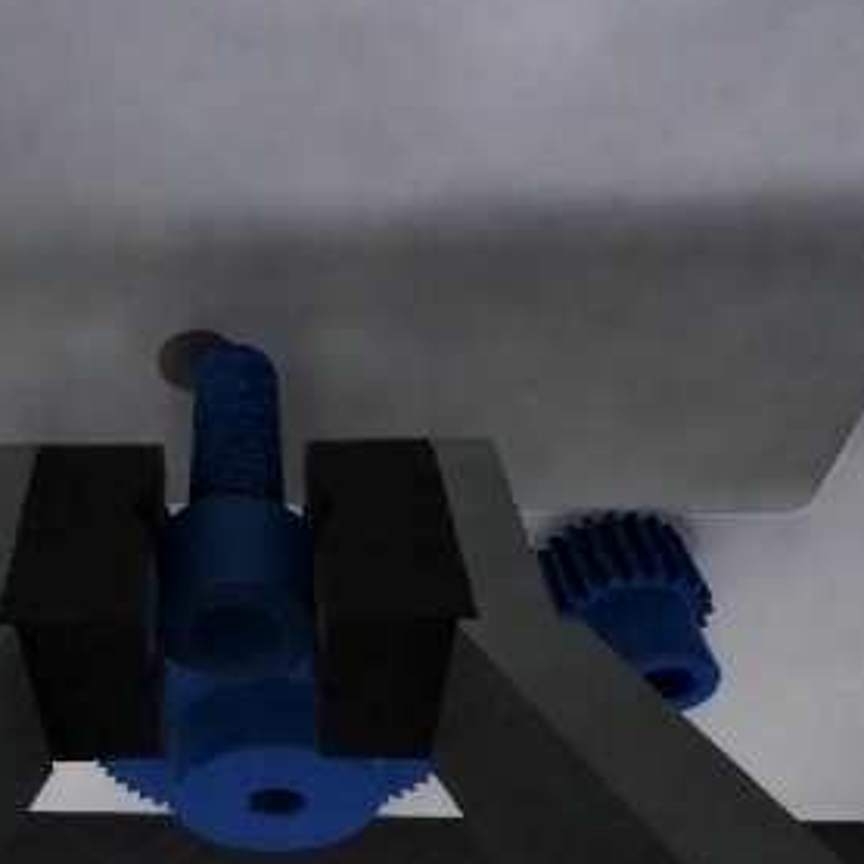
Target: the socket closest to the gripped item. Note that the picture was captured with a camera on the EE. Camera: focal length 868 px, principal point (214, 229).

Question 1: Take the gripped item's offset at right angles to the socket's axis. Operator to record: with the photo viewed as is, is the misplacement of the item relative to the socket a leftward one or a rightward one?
Rightward
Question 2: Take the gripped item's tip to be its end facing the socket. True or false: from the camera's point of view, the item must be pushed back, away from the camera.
True
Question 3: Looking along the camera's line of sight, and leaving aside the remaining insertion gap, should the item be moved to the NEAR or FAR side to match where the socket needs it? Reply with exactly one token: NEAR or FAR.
FAR
